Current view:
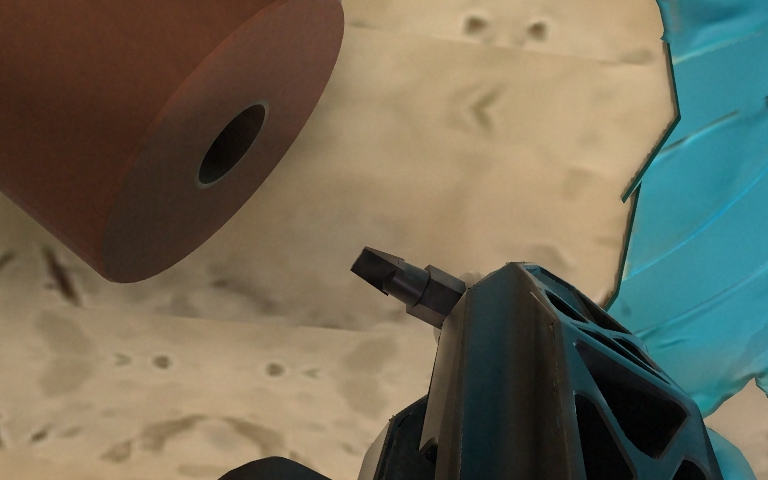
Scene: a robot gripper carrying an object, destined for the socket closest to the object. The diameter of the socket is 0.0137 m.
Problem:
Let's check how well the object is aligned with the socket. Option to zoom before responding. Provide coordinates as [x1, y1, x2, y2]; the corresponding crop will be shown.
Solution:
[30, 0, 490, 460]
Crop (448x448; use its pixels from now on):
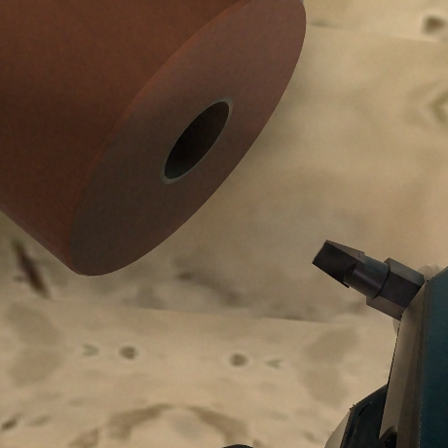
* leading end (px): (319, 251)
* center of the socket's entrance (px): (197, 140)
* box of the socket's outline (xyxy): [164, 101, 228, 179]
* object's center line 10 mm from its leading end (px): (380, 282)
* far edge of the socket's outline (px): (208, 150)
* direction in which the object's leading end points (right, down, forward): [-0.86, -0.44, -0.26]
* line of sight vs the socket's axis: 71.5 degrees
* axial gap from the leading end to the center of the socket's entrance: 23.6 mm
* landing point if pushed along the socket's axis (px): (189, 148)

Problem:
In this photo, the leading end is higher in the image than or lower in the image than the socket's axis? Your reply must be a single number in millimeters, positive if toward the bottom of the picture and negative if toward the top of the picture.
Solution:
1.6

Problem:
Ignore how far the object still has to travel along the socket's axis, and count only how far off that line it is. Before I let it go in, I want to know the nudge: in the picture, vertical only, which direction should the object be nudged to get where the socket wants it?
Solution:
Up

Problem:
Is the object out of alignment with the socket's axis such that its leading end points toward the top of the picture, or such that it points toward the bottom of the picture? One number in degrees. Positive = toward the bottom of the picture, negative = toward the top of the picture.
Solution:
11.3

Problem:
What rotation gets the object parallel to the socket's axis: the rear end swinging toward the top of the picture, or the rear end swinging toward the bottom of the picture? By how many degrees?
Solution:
down, 11.3 degrees

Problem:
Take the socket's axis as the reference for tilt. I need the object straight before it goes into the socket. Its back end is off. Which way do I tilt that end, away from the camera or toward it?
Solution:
Toward the camera.

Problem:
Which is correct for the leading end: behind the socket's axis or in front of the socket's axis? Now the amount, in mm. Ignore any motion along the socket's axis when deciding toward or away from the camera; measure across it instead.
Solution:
in front, 0.6 mm
